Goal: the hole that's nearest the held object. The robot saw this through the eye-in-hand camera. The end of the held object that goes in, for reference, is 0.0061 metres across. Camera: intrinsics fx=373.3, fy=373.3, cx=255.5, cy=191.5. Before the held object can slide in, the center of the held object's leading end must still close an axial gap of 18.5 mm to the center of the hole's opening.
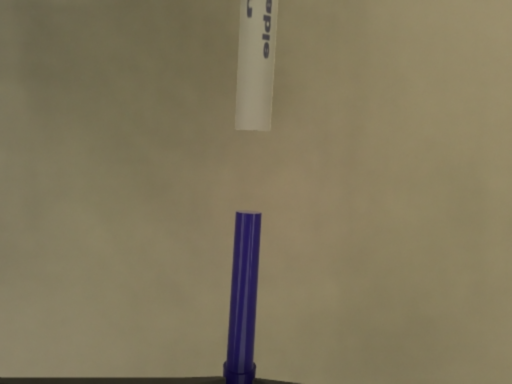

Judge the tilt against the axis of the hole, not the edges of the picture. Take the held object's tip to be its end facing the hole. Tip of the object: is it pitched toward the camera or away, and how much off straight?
Away, 5.3°

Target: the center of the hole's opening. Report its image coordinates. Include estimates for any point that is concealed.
(252, 130)

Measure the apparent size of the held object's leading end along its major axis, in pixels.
26 px

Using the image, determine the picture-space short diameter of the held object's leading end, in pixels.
3 px

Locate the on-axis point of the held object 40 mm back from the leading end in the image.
(238, 380)

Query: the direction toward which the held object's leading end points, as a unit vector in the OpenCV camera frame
[0.06, -1.00, -0.06]

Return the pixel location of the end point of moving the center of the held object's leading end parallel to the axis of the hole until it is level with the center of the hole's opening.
(253, 130)

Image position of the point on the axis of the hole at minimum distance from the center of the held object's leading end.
(248, 208)

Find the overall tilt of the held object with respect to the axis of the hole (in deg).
5.3°
